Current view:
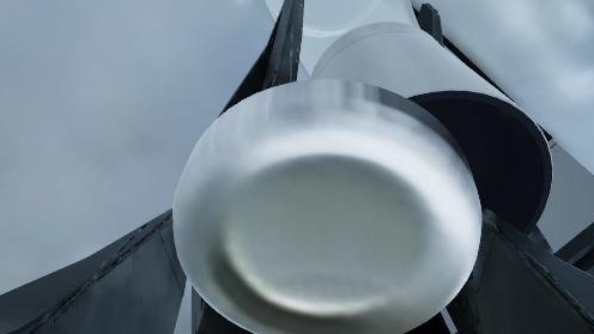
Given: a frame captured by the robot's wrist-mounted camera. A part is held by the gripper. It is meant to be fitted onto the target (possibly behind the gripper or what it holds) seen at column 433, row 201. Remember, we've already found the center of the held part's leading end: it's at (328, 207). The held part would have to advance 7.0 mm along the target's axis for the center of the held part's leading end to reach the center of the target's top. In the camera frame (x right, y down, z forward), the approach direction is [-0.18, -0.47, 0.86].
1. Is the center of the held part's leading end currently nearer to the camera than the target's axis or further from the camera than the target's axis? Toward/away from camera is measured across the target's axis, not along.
nearer
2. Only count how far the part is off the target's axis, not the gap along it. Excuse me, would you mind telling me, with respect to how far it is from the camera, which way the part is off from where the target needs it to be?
Too near the camera
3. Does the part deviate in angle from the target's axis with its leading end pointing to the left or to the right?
right
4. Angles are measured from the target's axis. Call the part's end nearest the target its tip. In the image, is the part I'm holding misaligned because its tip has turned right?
Yes
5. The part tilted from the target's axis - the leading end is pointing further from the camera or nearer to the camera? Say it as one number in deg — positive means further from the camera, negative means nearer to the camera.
3
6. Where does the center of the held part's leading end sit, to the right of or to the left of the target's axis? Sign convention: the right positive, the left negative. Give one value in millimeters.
-23.5
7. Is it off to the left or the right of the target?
left
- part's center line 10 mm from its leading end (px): (327, 238)
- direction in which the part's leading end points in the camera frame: [0.00, -0.48, 0.88]
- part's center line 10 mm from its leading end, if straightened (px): (336, 238)
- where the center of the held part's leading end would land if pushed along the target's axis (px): (324, 188)
